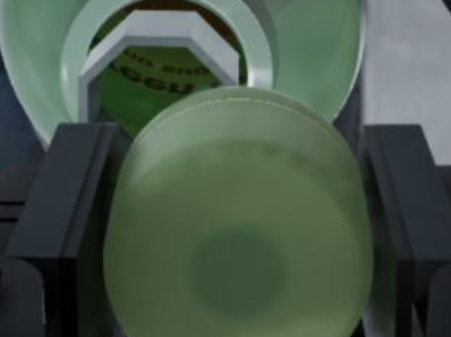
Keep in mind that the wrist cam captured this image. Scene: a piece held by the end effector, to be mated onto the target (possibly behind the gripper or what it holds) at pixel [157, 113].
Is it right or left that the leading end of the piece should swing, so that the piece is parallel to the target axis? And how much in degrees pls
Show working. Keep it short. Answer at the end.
Leading end at [239, 204]
10 mm back along its center line: [238, 241]
If it were straight, that would be at [238, 240]
The difference has a component of 0.6 px right
At about 9.13 px/mm, that's 0.6 / 9.13 = 0.1 mm
Its back end leans asin(0.1 / 10) = 1° that way, so its leading end points left
Answer: Right, 1°

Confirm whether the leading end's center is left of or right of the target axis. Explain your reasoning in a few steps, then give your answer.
Leading end at [239, 204], target at [157, 113]
Gap along the axis ≈ 31.2 mm
Pushed straight on, it lands at [244, 119]
Its miss has a component of 87.0 px right
Scale that way ≈ 7.16 px/mm
Offset = 87.0 / 7.16 = 12.2 mm
Answer: Right
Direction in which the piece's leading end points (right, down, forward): [0.03, -0.22, 0.98]
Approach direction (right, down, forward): [0.03, -0.20, 0.98]
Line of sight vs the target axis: 19°
